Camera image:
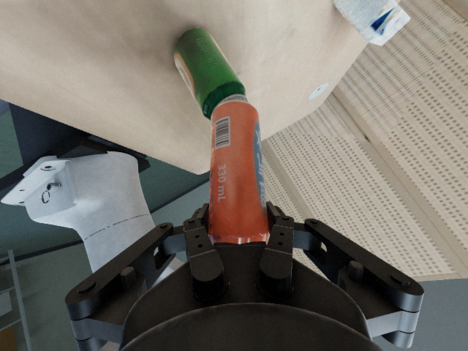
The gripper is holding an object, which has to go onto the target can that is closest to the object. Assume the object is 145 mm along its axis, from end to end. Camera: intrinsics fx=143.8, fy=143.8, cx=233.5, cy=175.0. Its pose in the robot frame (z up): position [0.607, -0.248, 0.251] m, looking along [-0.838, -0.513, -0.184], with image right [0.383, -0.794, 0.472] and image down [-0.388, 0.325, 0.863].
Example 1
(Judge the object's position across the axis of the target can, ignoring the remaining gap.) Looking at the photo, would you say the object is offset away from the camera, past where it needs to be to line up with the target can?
No
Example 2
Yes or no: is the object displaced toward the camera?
Yes
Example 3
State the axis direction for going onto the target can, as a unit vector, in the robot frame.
[0.00, 0.00, -1.00]
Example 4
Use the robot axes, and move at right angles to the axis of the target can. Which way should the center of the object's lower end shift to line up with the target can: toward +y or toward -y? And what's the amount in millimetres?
-y, 7.9 mm
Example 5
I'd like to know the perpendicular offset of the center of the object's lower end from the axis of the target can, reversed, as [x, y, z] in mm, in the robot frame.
[-14.3, -7.9, 0.0]
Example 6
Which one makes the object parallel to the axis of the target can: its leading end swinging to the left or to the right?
left
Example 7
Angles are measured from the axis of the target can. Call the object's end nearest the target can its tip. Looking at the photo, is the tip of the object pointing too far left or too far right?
It's pointing too far right.
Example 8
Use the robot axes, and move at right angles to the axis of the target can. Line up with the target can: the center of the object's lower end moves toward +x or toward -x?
-x
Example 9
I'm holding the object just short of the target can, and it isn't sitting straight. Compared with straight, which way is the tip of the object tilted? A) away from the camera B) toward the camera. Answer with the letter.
A
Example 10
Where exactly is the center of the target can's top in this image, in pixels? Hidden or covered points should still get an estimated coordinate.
(230, 113)
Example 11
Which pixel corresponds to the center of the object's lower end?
(234, 114)
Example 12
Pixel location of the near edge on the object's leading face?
(228, 99)
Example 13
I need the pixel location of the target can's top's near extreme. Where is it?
(223, 101)
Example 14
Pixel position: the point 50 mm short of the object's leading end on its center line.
(236, 152)
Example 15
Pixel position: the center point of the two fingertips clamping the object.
(237, 211)
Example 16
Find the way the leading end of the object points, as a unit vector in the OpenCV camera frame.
[-0.02, -0.96, 0.27]
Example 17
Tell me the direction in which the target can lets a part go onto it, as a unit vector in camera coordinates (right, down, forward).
[-0.47, -0.86, 0.18]
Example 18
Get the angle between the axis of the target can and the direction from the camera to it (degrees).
58 degrees
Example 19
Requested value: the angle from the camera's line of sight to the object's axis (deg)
51 degrees
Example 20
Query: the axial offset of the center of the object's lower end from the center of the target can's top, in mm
14.8 mm
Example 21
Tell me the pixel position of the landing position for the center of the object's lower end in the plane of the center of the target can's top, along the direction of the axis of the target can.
(229, 105)
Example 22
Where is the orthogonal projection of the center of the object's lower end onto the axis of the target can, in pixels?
(235, 121)
